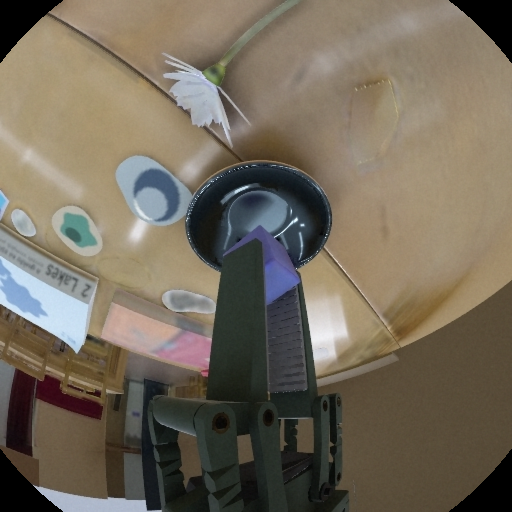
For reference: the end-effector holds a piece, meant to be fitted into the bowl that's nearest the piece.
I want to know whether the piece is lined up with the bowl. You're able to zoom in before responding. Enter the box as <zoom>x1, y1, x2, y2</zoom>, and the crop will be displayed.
<zoom>130, 80, 380, 330</zoom>
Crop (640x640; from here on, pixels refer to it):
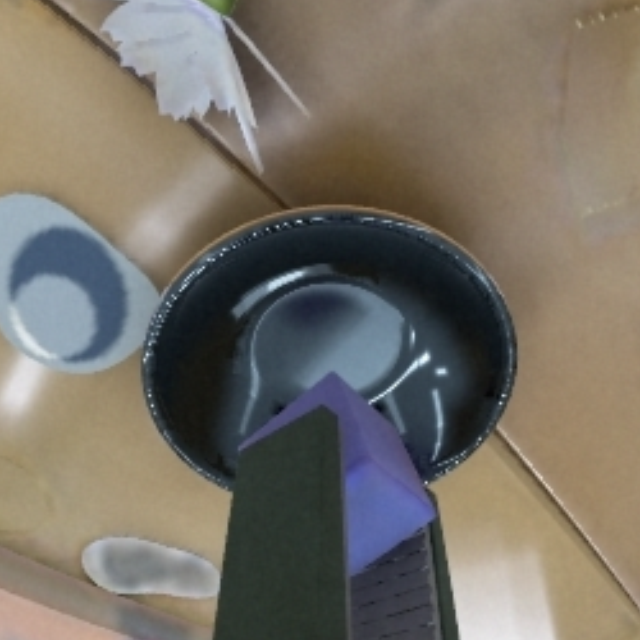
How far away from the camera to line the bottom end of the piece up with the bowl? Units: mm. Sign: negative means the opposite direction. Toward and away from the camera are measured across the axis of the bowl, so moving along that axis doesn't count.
-1.0
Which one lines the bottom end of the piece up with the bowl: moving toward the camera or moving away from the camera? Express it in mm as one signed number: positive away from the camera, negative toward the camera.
-1.0
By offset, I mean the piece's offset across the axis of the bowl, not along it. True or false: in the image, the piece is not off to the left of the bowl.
False
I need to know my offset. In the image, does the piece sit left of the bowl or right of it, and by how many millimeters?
Left of it, 4.3 mm
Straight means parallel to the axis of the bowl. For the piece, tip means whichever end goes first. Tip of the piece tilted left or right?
Left
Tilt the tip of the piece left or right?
Right
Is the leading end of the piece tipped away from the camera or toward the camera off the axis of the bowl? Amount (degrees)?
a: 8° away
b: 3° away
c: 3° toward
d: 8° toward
b
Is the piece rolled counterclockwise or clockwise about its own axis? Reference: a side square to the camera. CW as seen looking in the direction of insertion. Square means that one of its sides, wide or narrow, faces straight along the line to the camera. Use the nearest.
Counterclockwise
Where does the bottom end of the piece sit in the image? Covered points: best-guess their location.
(319,438)
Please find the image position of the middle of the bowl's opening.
(333,395)
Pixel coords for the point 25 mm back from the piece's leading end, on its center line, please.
(345,515)
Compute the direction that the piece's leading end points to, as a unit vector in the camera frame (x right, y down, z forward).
[-0.22, -0.67, 0.71]
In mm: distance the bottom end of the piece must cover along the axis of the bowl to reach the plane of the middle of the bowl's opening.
13.9 mm
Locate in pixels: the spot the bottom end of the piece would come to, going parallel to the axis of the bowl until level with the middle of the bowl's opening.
(317,399)
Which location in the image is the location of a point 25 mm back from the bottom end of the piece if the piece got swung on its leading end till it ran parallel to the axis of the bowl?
(326,522)
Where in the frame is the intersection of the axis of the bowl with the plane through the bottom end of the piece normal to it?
(337,433)
